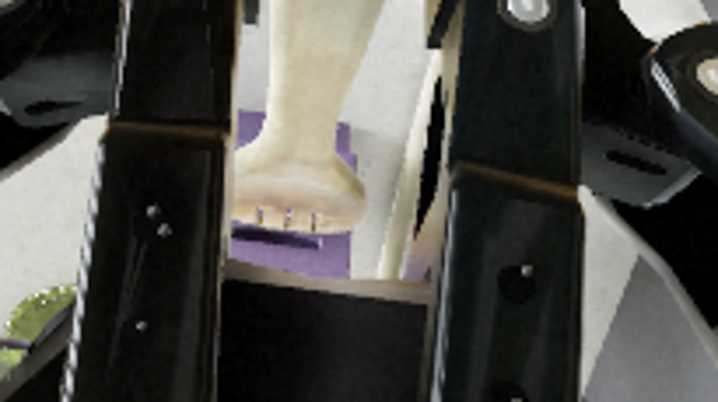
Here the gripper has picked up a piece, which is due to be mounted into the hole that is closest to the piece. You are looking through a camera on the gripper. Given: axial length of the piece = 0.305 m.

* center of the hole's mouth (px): (261, 232)
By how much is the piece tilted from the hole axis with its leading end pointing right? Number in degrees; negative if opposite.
1
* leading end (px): (286, 226)
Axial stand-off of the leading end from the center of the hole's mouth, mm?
Hard to tell from nearly end-on: probably 0 to 30 mm. A look from the side would help.
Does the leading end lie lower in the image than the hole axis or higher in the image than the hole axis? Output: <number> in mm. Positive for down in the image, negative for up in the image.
-0.6
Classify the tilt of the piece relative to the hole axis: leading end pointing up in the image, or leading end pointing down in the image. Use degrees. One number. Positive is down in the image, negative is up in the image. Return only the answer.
-1
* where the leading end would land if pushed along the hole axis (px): (285, 230)
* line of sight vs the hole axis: 13 deg
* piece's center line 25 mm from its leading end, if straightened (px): (290, 209)
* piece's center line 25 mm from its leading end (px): (289, 210)
